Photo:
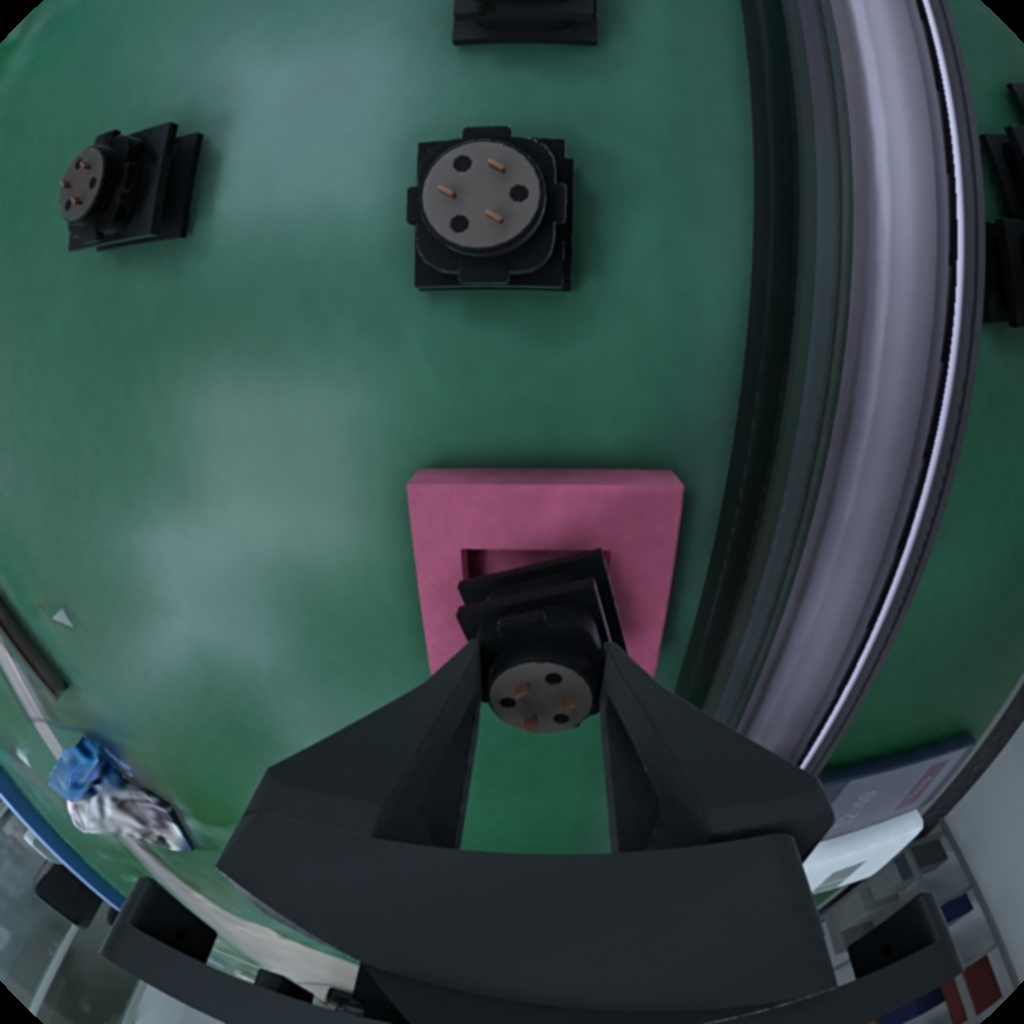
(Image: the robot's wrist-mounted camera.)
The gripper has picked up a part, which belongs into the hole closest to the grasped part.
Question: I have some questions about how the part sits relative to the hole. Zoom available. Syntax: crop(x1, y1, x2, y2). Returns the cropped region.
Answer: crop(370, 490, 720, 840)
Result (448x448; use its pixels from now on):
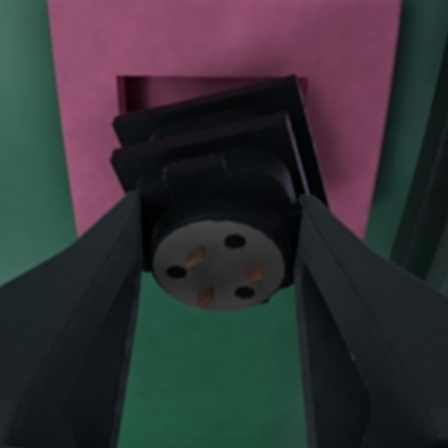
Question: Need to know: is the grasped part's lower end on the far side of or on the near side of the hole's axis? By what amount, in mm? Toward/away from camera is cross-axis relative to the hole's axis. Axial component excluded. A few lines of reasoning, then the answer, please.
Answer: Leading end at (226, 165), hole at (211, 151)
Gap along the axis ≈ 6.2 mm
Pushed straight in, it lands at (226, 151)
Its miss has a component of 0.4 px to the near side
Scale that way ≈ 3.26 px/mm
Offset = 0.4 / 3.26 = 0.1 mm
Answer: 0.1 mm to the near side
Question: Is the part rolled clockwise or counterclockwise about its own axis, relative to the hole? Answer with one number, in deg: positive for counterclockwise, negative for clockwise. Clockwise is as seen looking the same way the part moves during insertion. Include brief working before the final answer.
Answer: Across its leading end, its midline runs from (142, 182) to (315, 146)
Matched to the hole, that would run from (137, 161) to (316, 167)
So it's rolled about 17° counterclockwise
Answer: 17
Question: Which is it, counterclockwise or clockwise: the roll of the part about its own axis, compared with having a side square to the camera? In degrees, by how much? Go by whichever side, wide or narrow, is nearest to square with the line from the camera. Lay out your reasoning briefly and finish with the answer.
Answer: Across its leading end, its midline runs from (142, 182) to (315, 146)
Square to the camera, that would run from (137, 159) to (316, 170)
So it's rolled about 19° counterclockwise
Answer: 19° counterclockwise
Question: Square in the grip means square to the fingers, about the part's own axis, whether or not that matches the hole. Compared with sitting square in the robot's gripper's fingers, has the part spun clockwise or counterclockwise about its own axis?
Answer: Counterclockwise
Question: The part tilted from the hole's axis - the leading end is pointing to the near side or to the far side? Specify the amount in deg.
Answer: 1° to the near side
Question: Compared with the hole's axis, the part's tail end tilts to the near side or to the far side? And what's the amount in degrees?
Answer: 1° to the far side
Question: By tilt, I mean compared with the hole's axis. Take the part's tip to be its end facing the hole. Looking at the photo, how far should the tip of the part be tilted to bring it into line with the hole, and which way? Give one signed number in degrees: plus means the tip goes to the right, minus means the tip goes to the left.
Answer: -2°
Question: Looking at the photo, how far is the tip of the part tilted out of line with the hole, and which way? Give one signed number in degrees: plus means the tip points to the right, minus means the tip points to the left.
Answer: 2°
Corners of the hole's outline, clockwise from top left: (115, 75), (308, 77), (295, 216), (127, 213)
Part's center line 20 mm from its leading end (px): (222, 219)
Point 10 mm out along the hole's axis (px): (210, 175)
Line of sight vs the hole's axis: 34°
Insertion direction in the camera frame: [0.06, -0.39, 0.92]
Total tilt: 2°
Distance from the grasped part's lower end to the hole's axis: 3.8 mm
